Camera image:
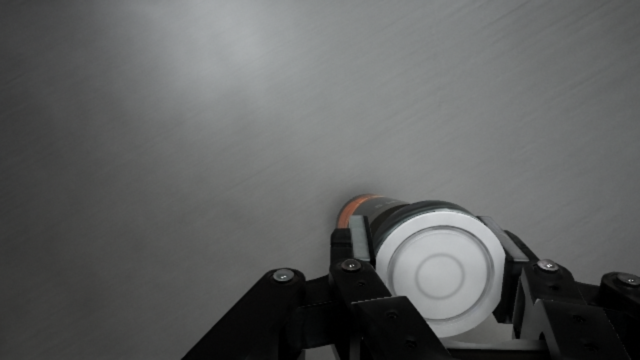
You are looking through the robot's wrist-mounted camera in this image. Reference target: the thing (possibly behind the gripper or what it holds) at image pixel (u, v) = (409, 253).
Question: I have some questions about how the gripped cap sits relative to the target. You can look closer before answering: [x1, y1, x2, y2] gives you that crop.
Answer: [340, 110, 560, 330]
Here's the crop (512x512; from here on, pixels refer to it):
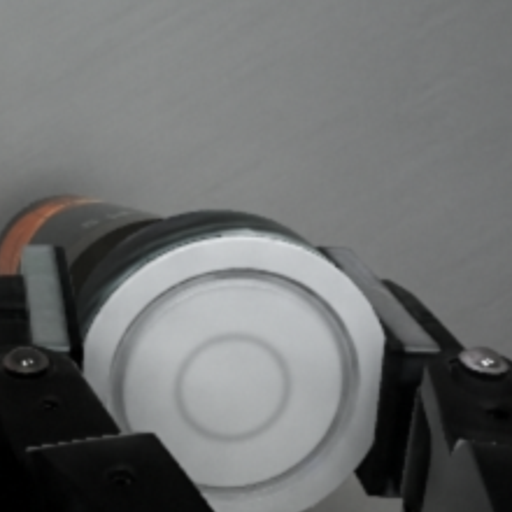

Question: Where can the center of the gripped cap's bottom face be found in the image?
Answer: [209, 349]

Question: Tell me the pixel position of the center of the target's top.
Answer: [160, 333]

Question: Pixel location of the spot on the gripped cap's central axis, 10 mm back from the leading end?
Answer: [227, 379]

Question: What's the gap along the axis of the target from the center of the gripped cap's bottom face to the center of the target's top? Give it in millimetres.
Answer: 37.1 mm

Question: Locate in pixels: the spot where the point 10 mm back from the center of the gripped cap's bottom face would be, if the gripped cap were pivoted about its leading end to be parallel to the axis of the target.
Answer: [234, 364]

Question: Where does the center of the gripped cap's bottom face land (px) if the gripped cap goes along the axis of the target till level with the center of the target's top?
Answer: [140, 306]

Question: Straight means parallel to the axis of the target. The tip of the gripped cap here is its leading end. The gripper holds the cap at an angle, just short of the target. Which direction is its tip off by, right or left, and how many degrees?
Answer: Right, 5 degrees

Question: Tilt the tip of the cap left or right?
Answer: Left

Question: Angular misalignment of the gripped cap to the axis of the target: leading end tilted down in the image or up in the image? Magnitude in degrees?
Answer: 11 deg up

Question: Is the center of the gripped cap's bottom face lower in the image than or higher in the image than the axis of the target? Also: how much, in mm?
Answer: 4.7 mm higher
